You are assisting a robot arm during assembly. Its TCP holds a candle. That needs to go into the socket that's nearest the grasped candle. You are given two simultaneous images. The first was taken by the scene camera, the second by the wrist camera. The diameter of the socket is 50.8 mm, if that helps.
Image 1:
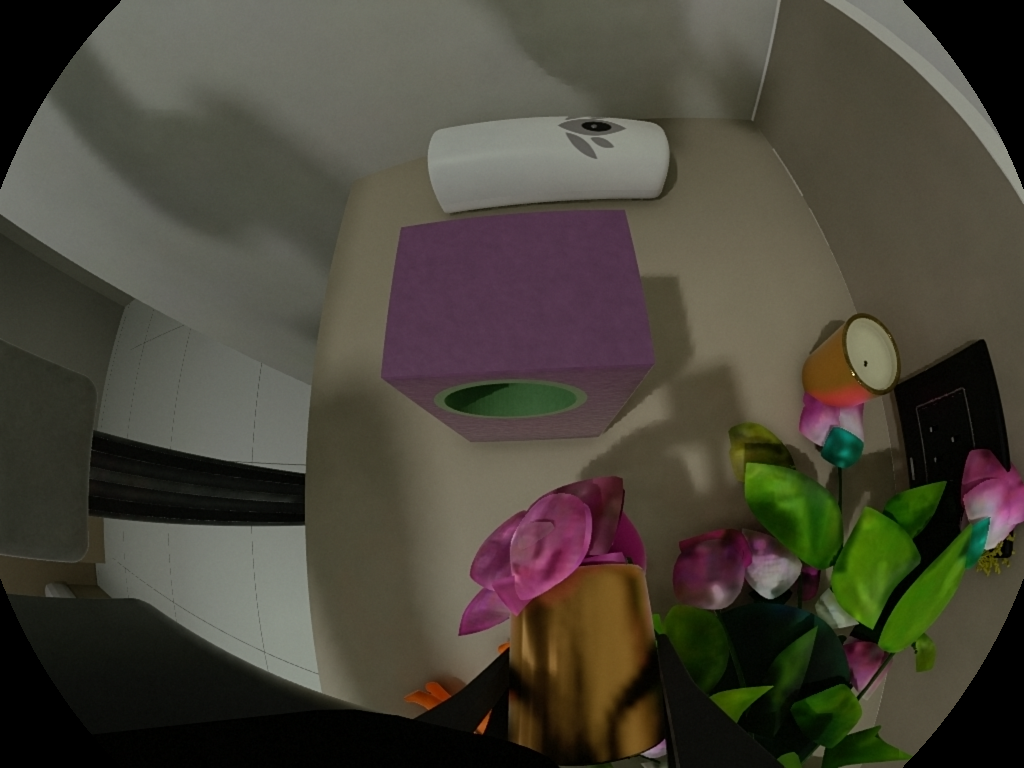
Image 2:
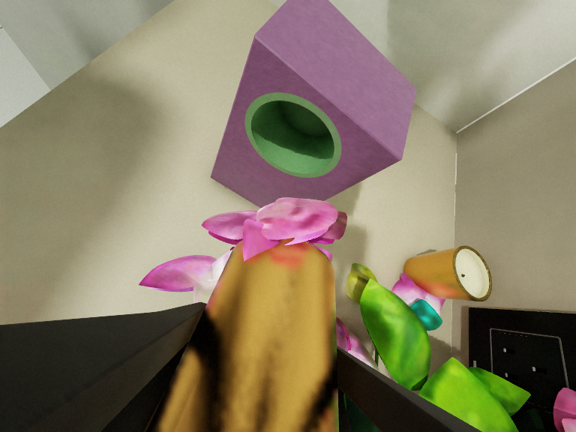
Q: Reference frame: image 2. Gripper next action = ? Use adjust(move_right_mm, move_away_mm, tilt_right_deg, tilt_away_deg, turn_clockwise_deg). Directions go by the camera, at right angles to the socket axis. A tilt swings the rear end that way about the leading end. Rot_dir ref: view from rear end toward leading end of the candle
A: adjust(-23.0, -2.1, -7, 19, 0)
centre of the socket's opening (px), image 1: (510, 402)
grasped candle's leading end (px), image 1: (577, 575)
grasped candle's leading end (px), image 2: (282, 264)
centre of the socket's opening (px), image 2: (291, 142)
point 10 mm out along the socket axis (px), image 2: (284, 155)
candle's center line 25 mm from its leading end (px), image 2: (270, 320)
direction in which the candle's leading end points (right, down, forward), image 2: [0.17, -0.71, 0.69]
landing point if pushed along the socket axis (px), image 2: (325, 162)
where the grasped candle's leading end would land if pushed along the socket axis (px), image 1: (570, 397)
